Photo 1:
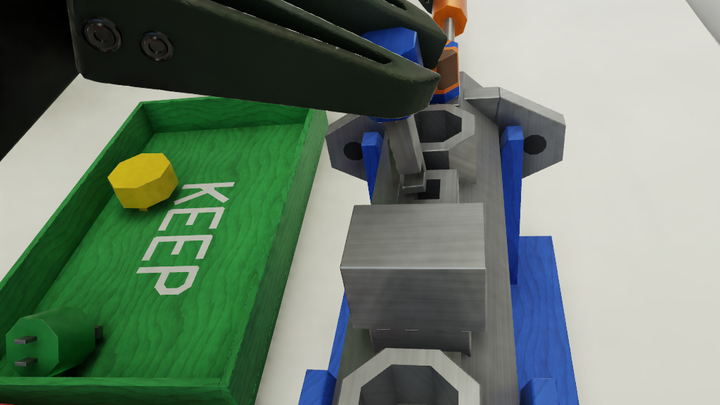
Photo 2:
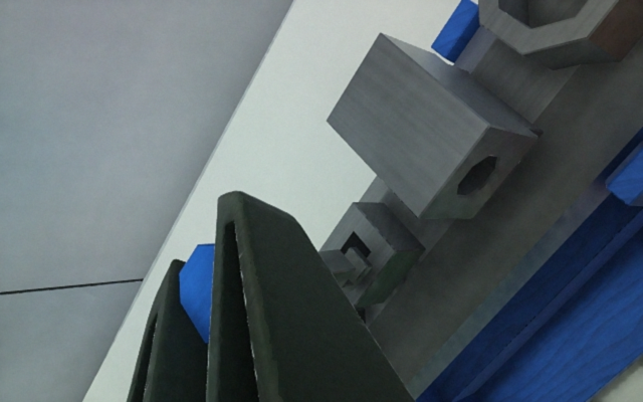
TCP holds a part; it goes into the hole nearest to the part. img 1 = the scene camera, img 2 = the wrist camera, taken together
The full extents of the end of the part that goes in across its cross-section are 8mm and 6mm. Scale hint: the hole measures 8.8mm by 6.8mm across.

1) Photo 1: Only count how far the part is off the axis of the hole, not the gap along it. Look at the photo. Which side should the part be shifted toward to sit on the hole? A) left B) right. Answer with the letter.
B
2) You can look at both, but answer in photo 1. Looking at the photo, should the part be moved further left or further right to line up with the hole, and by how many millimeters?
Further right, 3.1 mm
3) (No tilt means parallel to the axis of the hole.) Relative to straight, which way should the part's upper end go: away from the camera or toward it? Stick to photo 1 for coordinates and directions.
Its upper end should go away from the camera.
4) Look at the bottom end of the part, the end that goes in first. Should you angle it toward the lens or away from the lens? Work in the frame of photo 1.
toward
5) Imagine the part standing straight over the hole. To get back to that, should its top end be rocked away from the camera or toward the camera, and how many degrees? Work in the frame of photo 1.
Away from the camera, 3.2 degrees.
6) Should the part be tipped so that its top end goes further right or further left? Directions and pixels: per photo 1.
right
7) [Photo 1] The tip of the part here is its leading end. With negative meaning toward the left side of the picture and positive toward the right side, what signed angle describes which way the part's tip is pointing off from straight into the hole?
+6.5°
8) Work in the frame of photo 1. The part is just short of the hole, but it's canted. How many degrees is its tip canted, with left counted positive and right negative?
-6.5°
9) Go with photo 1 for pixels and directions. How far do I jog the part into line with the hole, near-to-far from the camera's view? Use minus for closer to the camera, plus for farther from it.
-1.3 mm
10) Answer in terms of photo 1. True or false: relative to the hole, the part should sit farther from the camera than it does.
False
